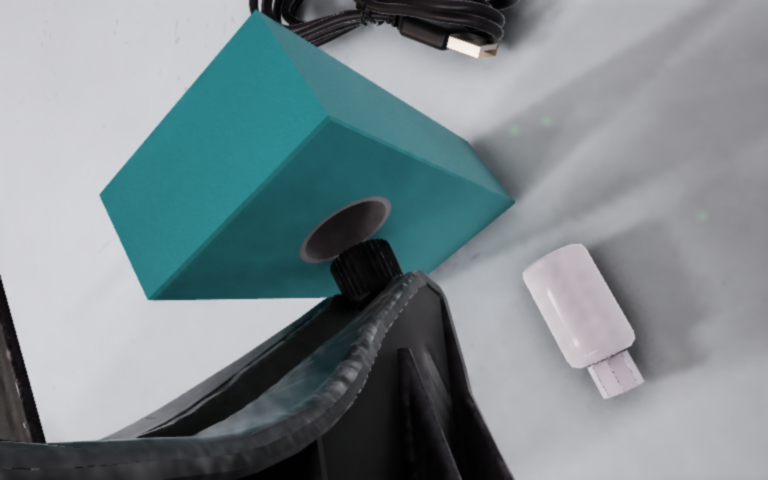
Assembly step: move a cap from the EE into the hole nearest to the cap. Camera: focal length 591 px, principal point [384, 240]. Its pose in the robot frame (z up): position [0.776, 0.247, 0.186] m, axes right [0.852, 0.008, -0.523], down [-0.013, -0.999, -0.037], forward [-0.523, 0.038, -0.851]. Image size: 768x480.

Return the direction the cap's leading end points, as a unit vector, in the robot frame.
[-0.54, 0.84, -0.06]
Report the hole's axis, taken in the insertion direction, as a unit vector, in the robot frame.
[-0.62, 0.79, 0.00]
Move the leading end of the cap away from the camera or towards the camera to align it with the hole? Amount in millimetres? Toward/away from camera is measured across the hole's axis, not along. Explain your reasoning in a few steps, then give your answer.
Leading end at [358, 255], hole at [346, 231]
Gap along the axis ≈ 3.3 mm
Pushed straight in, it lands at [352, 245]
Its miss has a component of 14.9 px away from the camera
Scale that way ≈ 1.59 px/mm
Offset = 14.9 / 1.59 = 9.4 mm
So: 9.4 mm towards
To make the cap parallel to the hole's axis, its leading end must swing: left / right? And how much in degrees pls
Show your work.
Leading end at [358, 255]
10 mm back along its center line: [375, 290]
If it were straight, that would be at [379, 288]
The difference has a component of 4.5 px left
At about 4.17 px/mm, that's 4.5 / 4.17 = 1.1 mm
Its tail end leans asin(1.1 / 10) = 6° that way, so its leading end points right
So: 6° left
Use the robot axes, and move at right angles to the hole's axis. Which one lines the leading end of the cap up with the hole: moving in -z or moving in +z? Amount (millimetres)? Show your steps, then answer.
Move right ≈ 0.6 mm, along [0.70, 0.55, -0.46]
Move away from the camera ≈ -9.3 mm, along [-0.36, -0.28, -0.89]
z: 0.6 × -0.46 + -9.3 × -0.89 = 8.0 mm
So: 8.0 mm +z
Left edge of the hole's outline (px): [306, 256]
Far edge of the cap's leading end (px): [365, 265]
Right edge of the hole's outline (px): [385, 206]
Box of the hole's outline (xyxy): [305, 200, 385, 259]
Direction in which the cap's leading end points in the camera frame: [-0.42, -0.83, 0.37]
